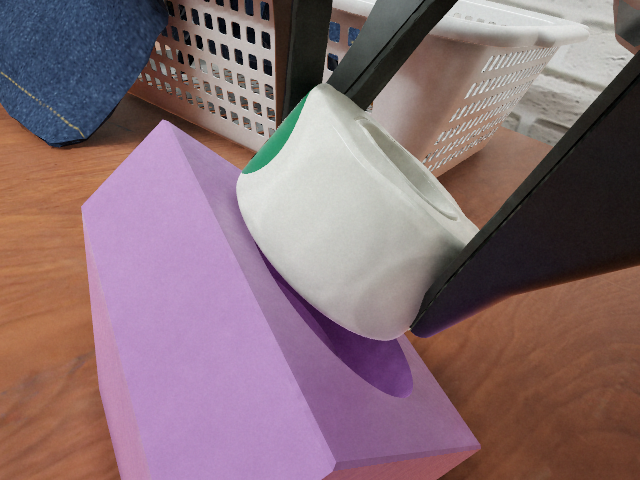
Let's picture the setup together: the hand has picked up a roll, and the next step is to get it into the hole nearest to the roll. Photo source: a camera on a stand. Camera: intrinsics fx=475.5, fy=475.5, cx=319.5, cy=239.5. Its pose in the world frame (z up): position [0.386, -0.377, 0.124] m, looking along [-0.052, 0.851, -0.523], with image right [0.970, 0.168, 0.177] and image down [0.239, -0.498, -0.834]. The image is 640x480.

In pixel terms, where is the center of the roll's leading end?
(324, 249)
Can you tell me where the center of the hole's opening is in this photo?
(334, 294)
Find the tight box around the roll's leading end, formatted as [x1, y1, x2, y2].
[233, 170, 402, 343]
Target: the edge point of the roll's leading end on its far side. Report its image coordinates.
(352, 229)
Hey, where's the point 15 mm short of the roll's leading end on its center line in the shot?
(367, 207)
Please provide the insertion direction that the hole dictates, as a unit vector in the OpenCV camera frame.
[-0.73, 0.65, 0.21]
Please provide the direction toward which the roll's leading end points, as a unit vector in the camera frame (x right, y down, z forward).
[-0.66, 0.66, 0.36]
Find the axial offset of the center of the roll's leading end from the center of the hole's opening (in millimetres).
4.4 mm
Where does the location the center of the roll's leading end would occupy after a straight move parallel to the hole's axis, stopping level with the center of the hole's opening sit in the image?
(311, 261)
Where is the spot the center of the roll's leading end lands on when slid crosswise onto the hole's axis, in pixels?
(348, 282)
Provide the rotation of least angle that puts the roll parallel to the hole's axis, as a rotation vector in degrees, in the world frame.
[-7, 5, 3]
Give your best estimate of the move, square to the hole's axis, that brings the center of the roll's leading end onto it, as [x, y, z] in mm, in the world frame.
[7.5, -6.3, -3.3]
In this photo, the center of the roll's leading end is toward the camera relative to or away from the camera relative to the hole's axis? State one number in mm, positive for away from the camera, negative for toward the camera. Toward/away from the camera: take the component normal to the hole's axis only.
3.5
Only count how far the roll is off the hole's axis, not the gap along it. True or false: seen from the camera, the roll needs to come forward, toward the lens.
True
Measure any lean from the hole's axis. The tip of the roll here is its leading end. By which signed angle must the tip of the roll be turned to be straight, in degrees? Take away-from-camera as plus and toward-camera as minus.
-9°
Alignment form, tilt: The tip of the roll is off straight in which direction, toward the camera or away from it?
The tip is off straight by 9° away from the camera.
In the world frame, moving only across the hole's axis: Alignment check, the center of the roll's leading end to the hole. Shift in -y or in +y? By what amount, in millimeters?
-y, 6.3 mm
